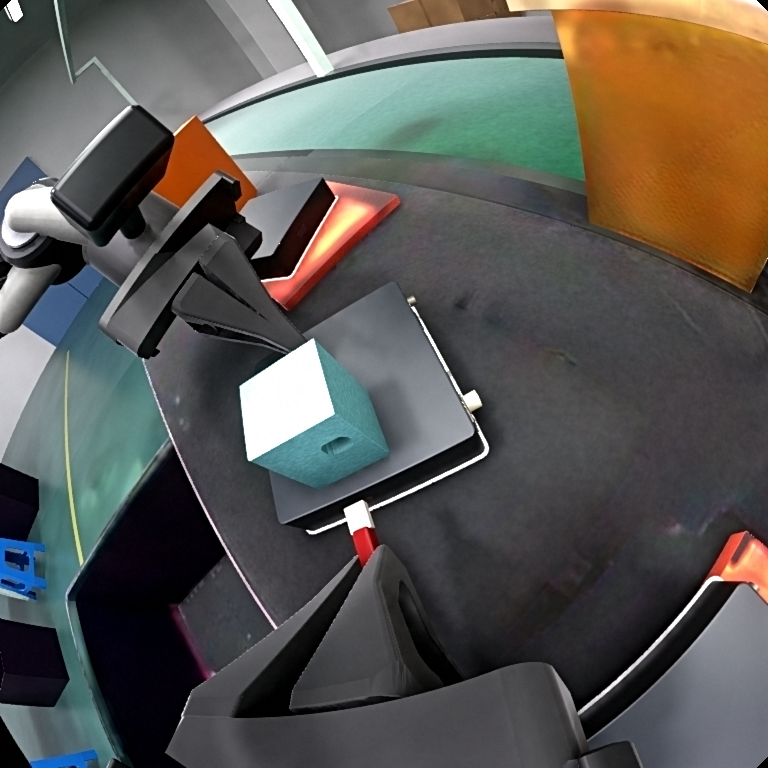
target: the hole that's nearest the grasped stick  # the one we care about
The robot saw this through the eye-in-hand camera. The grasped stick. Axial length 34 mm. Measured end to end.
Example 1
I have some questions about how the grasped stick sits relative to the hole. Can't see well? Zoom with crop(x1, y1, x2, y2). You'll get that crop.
crop(220, 420, 400, 600)
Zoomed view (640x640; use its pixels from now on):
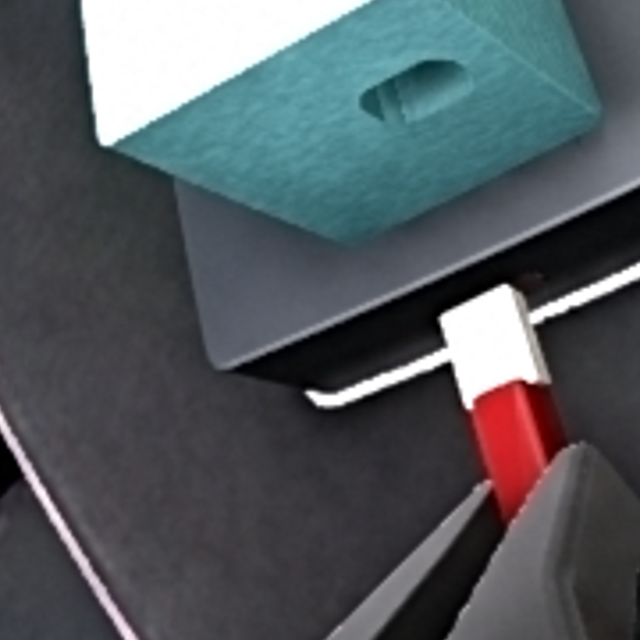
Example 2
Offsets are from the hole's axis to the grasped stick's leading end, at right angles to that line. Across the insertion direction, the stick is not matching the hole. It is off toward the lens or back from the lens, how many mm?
Back from the lens, 4 mm.
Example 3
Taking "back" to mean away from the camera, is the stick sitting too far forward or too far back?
too far back
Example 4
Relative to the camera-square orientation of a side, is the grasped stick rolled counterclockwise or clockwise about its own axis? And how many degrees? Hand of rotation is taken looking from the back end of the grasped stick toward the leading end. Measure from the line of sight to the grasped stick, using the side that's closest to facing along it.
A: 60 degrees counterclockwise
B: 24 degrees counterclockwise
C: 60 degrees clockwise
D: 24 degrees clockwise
B
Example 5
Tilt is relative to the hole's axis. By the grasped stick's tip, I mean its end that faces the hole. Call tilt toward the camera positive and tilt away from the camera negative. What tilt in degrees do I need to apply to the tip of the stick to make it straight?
+5°
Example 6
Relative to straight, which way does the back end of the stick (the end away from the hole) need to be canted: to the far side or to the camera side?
Far side
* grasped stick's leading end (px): (481, 304)
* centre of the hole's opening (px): (418, 92)
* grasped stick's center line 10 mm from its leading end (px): (508, 392)
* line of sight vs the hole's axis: 62 degrees
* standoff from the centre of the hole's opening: 2.3 cm
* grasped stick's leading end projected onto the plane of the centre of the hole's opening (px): (422, 109)
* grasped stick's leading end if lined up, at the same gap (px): (478, 292)
